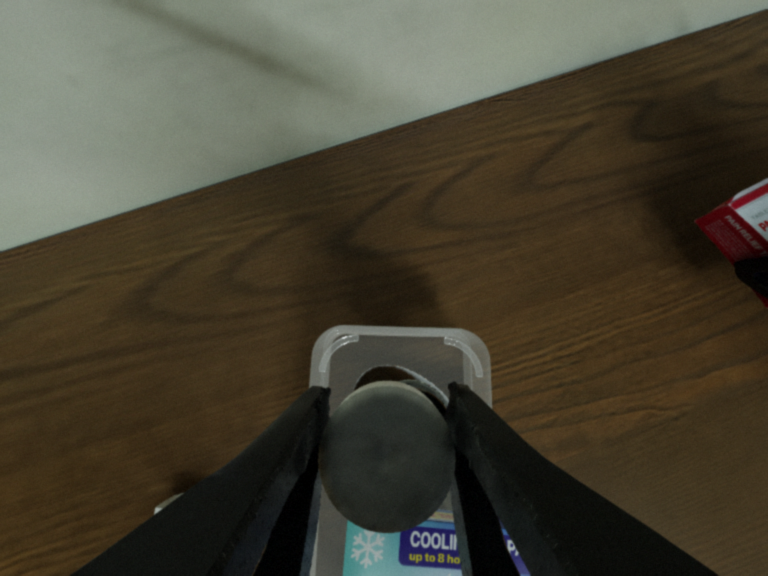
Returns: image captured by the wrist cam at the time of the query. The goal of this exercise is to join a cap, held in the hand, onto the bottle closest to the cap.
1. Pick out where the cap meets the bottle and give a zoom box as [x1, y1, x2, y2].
[270, 320, 520, 570]
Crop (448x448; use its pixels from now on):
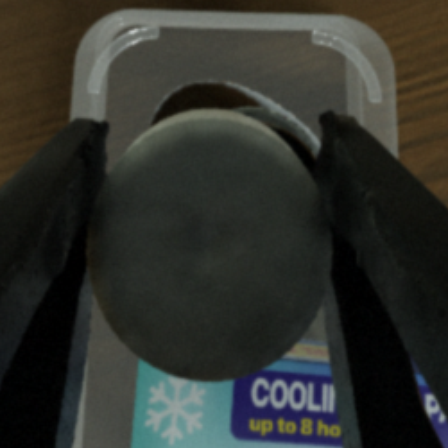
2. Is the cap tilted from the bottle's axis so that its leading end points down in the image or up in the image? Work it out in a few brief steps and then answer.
Leading end at [209, 218]
10 mm back along its center line: [209, 236]
If it were straight, that would be at [209, 233]
The difference has a component of 3.1 px down in the image
At about 8.46 px/mm, that's 3.1 / 8.46 = 0.4 mm
Its tail end leans asin(0.4 / 10) = 2° that way, so its leading end points up in the image
=> Up
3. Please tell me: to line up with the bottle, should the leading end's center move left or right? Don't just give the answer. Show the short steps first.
Leading end at [209, 218], bottle at [256, 197]
Gap along the axis ≈ 20.4 mm
Pushed straight on, it lands at [210, 196]
Its miss has a component of 45.7 px left
Scale that way ≈ 5.76 px/mm
Offset = 45.7 / 5.76 = 7.9 mm
=> Right
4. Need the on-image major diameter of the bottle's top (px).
154 px
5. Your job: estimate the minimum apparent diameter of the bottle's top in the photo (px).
143 px
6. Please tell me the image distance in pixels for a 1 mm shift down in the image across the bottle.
6.1
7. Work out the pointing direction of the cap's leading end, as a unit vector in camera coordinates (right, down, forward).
[0.01, 0.19, 0.98]
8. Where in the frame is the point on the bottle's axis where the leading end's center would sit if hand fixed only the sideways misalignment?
[265, 220]
